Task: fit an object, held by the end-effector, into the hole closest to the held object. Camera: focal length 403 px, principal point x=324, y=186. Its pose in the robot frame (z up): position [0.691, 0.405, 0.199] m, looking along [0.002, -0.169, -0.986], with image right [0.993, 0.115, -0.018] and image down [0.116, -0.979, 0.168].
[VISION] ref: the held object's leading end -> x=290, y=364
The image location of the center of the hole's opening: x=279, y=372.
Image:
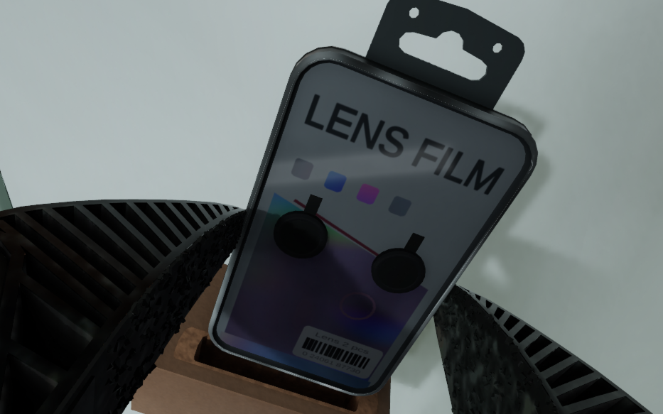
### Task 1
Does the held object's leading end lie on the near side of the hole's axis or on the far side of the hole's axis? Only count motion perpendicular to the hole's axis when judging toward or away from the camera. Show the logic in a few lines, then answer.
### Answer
Leading end at x=290, y=364, hole at x=279, y=372
Gap along the axis ≈ 11.3 mm
Pushed straight in, it lands at x=282, y=381
Its miss has a component of 6.8 px to the near side
Scale that way ≈ 2.95 px/mm
Offset = 6.8 / 2.95 = 2.3 mm
=> Near side
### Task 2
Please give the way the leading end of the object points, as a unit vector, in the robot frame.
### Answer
[-0.25, -0.92, -0.30]
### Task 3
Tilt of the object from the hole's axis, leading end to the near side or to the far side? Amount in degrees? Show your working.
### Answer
If it were straight, the object would be seen about 31° from end-on
It's seen about 40° from end-on
Its back end leans 40 - 31 = 9° to the far side, so its leading end points to the near side
=> Near side, 9 degrees
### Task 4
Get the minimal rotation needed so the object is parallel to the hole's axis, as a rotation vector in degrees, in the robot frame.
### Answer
[8, -3, 2]
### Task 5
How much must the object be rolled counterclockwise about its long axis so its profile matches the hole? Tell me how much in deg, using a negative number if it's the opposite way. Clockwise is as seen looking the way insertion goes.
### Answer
-1
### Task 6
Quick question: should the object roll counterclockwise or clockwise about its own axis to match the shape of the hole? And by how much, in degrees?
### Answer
Clockwise, 1 degree
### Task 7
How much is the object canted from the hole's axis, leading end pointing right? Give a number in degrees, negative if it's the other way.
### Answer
-1
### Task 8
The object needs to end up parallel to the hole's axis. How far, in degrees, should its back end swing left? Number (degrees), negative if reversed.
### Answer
1
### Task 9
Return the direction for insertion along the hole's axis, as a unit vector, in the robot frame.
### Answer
[-0.19, -0.88, -0.44]
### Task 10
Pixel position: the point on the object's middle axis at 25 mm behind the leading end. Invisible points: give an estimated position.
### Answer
x=318, y=309
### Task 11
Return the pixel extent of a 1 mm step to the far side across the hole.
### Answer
2.9
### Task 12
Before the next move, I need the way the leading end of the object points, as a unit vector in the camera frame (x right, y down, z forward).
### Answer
[-0.35, 0.82, 0.45]
